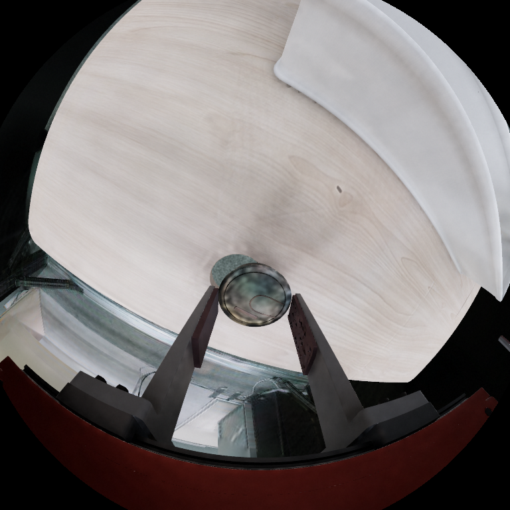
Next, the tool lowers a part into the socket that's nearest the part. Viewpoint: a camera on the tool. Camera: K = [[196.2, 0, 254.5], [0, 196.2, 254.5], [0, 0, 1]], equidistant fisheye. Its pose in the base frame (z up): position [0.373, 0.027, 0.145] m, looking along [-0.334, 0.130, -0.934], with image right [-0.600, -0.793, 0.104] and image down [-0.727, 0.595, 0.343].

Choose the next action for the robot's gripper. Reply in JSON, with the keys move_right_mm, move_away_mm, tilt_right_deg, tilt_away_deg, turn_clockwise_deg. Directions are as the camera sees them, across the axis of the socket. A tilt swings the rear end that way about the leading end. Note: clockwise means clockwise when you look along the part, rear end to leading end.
{"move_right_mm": -12.6, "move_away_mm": 1.8, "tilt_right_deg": 7, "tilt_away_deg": 1, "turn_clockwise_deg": 0}
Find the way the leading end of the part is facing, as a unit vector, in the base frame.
[-0.08, -0.09, -0.99]
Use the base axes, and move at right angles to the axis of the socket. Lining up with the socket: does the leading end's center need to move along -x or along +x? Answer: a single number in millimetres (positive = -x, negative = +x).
-5.2
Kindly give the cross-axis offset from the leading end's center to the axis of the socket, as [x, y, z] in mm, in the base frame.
[5.2, 11.7, 0.0]
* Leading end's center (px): (254, 289)
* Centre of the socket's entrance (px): (236, 279)
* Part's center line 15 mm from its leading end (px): (254, 300)
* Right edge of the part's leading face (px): (283, 287)
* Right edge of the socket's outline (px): (263, 276)
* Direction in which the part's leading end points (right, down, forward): [0.01, -0.34, 0.94]
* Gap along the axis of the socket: 22.5 mm
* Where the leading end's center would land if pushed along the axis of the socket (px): (251, 275)
